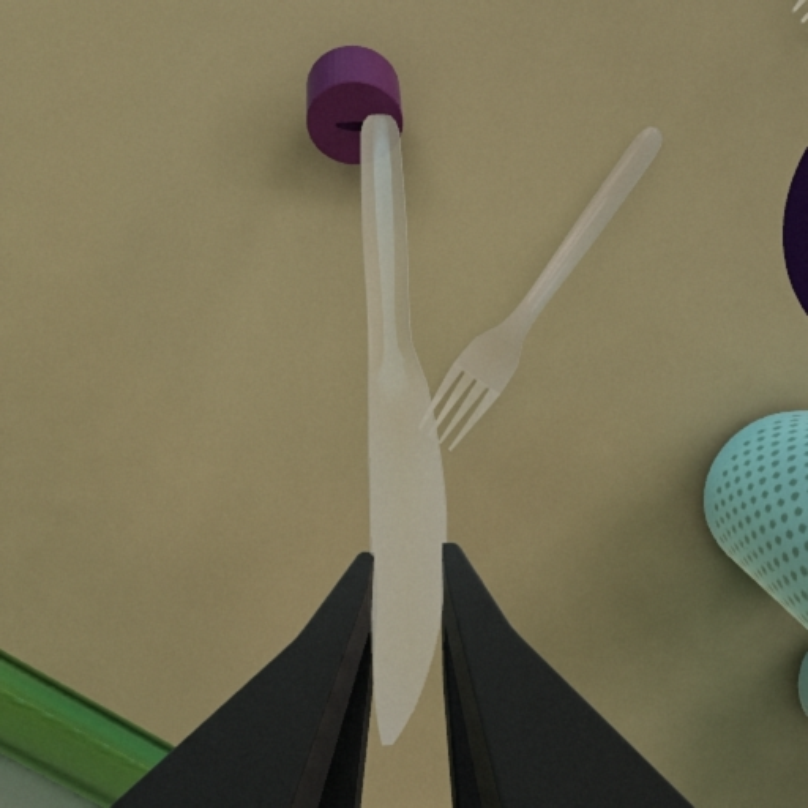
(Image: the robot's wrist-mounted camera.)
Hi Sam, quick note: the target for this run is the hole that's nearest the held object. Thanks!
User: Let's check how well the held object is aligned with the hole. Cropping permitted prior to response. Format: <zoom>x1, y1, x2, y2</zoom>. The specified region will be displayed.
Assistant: <zoom>260, 40, 470, 250</zoom>
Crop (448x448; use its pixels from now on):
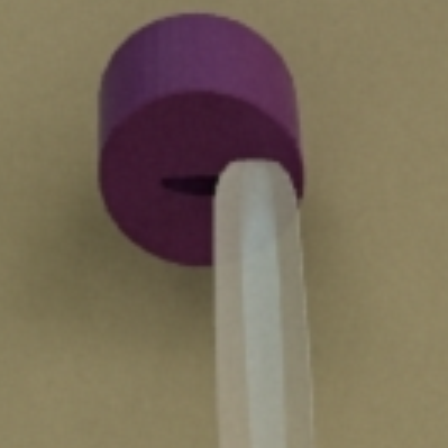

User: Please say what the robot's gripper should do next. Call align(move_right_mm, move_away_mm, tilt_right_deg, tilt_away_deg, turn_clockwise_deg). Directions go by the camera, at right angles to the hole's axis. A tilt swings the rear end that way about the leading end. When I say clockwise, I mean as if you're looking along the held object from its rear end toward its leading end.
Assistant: align(-7.8, 6.2, 1, 4, 0)

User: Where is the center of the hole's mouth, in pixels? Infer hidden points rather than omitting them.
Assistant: [202, 186]

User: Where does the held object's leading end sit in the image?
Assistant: [253, 161]

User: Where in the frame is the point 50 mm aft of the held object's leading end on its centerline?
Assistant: [268, 410]

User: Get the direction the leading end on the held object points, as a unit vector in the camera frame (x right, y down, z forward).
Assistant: [-0.06, -0.88, 0.47]

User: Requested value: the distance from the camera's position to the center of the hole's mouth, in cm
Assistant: 20.1 cm

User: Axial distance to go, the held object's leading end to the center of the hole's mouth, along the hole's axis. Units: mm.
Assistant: 2.9 mm

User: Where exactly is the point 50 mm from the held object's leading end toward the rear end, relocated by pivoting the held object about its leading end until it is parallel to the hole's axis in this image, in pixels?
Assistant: [273, 431]

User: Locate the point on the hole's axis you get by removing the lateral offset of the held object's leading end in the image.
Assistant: [203, 199]

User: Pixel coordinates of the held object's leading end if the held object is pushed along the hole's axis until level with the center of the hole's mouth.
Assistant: [252, 147]
